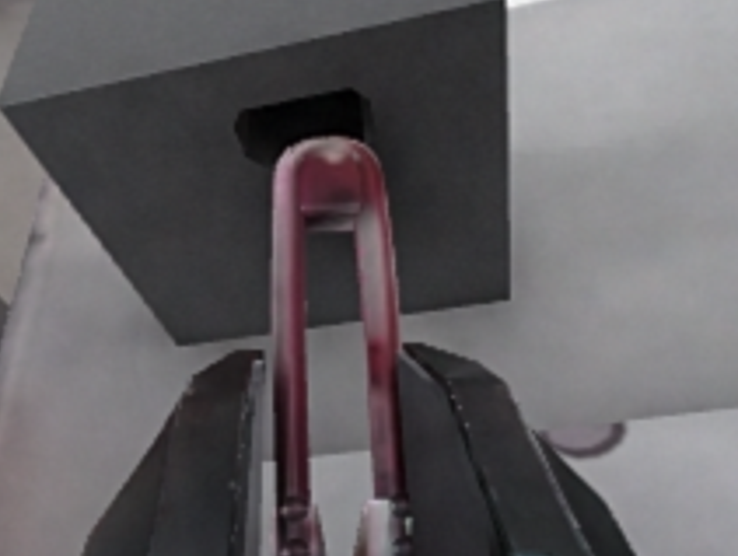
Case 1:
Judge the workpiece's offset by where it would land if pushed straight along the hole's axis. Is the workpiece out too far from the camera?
Yes
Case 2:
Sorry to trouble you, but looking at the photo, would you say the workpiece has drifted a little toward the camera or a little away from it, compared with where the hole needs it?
away
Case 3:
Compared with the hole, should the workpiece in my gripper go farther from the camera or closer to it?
It should go closer to the camera.
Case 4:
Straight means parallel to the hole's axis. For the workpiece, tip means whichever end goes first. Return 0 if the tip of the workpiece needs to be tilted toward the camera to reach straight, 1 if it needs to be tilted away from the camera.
1
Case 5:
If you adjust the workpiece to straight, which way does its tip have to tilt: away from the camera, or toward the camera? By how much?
Away from the camera, 11 degrees
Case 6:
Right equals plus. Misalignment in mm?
4.0 mm
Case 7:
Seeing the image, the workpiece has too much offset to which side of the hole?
The right
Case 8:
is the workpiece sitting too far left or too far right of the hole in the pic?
too far right
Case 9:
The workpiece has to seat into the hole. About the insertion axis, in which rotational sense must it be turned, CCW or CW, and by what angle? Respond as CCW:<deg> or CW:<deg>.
CCW:13
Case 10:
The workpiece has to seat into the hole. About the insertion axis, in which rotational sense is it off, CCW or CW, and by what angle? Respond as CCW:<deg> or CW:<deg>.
CW:13
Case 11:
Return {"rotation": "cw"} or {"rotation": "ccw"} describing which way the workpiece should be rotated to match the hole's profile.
{"rotation": "ccw"}
